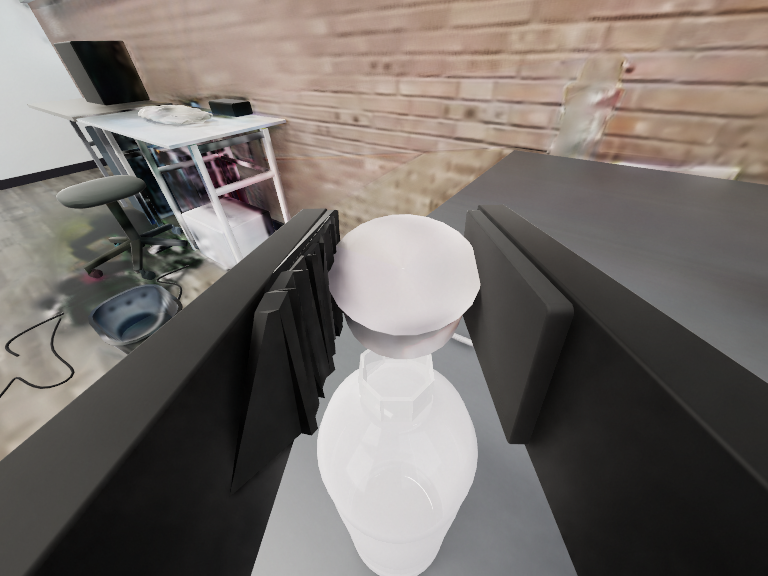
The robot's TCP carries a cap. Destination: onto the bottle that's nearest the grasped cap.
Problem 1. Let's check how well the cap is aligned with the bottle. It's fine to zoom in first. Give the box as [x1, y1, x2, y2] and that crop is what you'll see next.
[300, 190, 530, 420]
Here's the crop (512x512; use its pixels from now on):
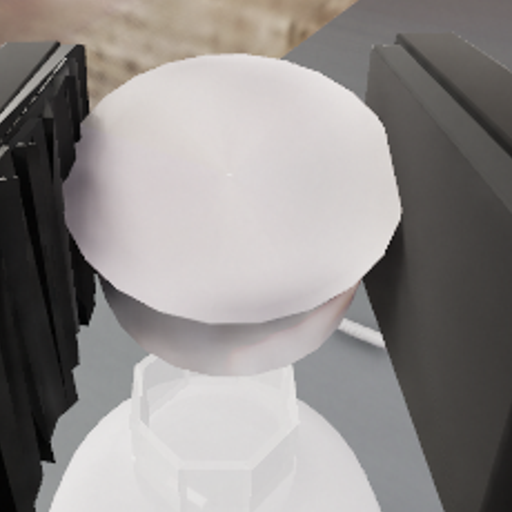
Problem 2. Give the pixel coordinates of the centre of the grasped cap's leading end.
[227, 254]
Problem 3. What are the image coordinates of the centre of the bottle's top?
[213, 393]
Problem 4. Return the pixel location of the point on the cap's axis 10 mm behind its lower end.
[228, 206]
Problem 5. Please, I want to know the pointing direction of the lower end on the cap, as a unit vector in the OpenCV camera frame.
[0.04, 0.57, 0.82]
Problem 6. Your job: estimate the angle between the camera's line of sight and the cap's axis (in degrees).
32
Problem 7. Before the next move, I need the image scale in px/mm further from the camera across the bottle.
5.6
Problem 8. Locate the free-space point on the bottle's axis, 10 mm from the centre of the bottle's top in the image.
[213, 350]
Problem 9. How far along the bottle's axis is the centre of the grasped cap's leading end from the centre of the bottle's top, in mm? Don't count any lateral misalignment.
28 mm
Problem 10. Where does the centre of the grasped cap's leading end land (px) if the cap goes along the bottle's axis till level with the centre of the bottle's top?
[225, 391]
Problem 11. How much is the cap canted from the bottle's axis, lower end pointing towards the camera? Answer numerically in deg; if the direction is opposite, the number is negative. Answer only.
-15
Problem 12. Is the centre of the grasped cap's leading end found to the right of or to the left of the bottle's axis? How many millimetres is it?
2 mm right
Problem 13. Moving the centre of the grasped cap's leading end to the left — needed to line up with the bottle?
yes
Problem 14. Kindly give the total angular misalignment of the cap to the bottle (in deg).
15
